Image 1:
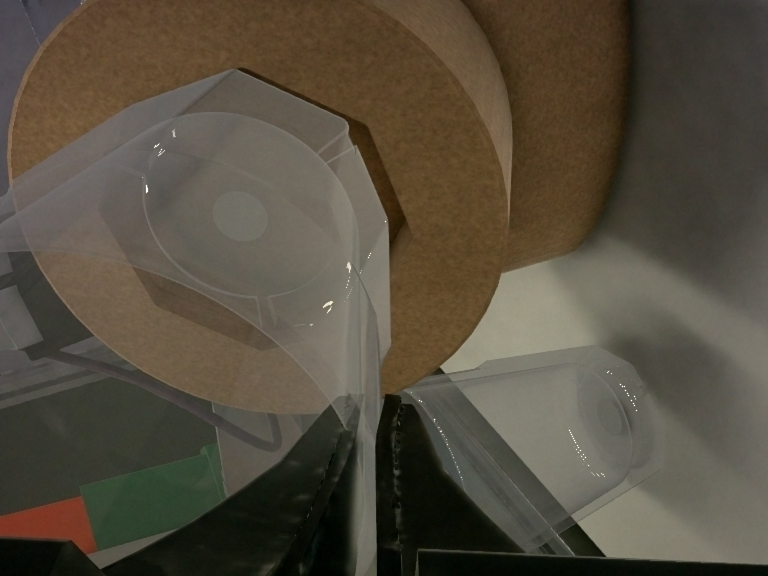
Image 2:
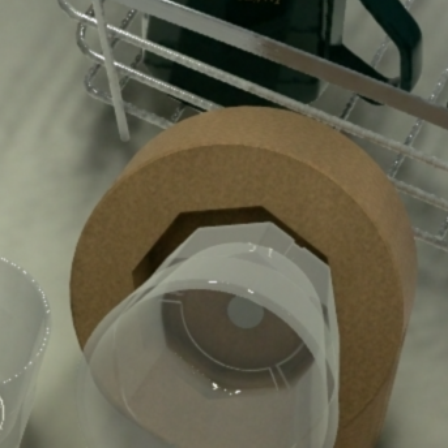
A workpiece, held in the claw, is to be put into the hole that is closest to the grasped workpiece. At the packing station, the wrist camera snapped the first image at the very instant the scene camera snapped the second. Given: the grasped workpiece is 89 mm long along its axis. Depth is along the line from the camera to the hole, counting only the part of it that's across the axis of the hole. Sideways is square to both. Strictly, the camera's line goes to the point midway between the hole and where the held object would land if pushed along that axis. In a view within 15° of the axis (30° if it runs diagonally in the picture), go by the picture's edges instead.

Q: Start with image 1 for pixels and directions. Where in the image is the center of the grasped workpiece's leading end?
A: (244, 208)
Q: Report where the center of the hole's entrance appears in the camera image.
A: (252, 222)
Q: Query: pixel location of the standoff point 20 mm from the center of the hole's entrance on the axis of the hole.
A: (229, 268)
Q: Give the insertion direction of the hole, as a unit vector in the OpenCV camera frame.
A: [0.13, -0.55, 0.83]
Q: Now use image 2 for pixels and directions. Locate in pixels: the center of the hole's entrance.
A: (234, 303)
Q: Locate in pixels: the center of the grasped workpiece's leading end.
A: (247, 307)
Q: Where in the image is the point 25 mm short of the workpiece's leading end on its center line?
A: (236, 333)
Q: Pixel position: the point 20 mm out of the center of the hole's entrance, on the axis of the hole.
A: (224, 323)
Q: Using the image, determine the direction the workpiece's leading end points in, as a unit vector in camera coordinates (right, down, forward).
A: [0.18, -0.29, 0.94]
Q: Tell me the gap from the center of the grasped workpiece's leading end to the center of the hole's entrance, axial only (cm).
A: 0.24
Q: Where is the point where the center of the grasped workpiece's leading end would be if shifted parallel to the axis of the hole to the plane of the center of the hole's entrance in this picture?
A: (248, 305)
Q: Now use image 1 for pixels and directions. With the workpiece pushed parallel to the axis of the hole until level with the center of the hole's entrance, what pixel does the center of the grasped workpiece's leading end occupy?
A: (246, 204)
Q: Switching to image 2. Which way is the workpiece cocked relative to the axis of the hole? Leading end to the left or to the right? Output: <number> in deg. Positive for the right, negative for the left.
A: -1
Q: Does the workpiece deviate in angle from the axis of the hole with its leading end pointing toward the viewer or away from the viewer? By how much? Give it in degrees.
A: 1° toward
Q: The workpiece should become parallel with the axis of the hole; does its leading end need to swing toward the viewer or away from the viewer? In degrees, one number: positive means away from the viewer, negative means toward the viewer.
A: +1
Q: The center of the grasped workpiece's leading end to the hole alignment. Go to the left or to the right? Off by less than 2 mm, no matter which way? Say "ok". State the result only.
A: Left
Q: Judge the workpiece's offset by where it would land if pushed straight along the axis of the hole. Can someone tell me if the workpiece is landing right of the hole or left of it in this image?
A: It's landing right of it.
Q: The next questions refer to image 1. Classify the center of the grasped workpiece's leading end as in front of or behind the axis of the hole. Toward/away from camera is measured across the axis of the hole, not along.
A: In front
